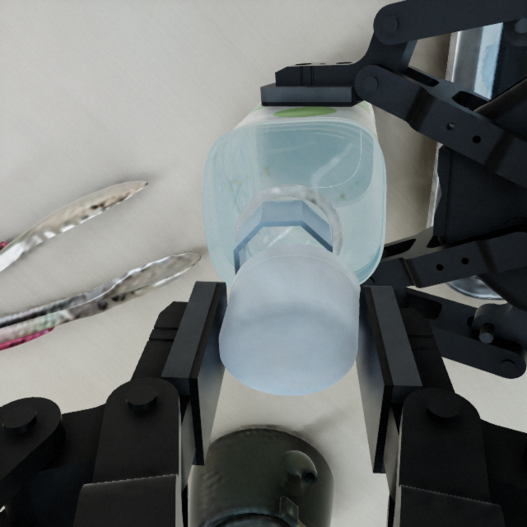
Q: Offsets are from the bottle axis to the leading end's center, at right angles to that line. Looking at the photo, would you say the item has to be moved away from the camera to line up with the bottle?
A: No
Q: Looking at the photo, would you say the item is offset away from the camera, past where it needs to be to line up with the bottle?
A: Yes
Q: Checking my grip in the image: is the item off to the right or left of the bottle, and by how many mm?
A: Right, 3.1 mm
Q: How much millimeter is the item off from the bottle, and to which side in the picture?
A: 3.1 mm to the right
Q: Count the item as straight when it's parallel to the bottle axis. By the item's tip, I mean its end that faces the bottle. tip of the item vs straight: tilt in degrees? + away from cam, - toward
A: -15°
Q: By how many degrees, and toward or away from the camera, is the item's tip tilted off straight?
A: 15 degrees, toward the camera.
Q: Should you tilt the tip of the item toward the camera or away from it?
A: away
